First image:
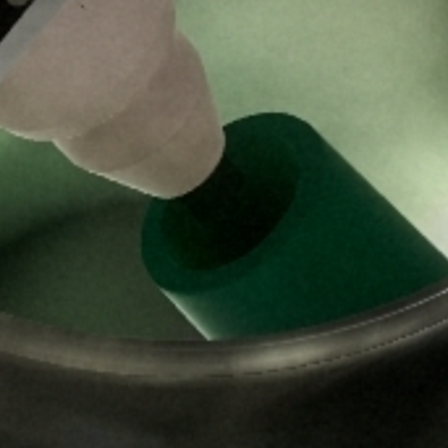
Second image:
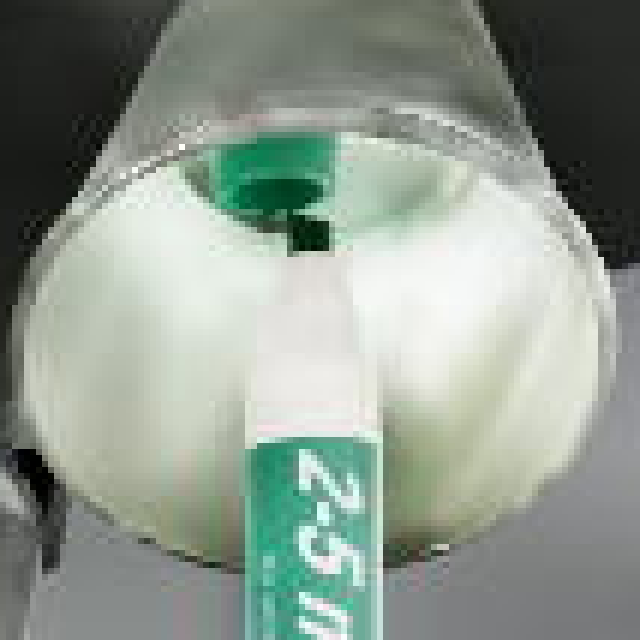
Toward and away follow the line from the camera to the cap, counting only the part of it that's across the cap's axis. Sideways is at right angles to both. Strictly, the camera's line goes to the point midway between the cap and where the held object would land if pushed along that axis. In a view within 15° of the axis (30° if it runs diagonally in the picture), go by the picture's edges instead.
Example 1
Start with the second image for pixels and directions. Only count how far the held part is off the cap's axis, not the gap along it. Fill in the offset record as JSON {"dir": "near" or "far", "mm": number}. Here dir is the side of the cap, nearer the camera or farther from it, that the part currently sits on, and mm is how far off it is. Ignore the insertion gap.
{"dir": "near", "mm": 4}
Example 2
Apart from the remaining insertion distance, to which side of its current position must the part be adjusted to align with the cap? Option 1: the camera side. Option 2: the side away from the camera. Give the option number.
2
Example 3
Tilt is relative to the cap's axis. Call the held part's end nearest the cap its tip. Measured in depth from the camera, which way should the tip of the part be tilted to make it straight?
Toward the camera
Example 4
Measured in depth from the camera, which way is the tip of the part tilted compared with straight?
Away from the camera
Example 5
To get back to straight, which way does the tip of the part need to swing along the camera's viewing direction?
Toward the camera
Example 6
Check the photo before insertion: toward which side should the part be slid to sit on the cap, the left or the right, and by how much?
The left, 4 mm
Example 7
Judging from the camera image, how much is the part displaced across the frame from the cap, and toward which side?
4 mm toward the right
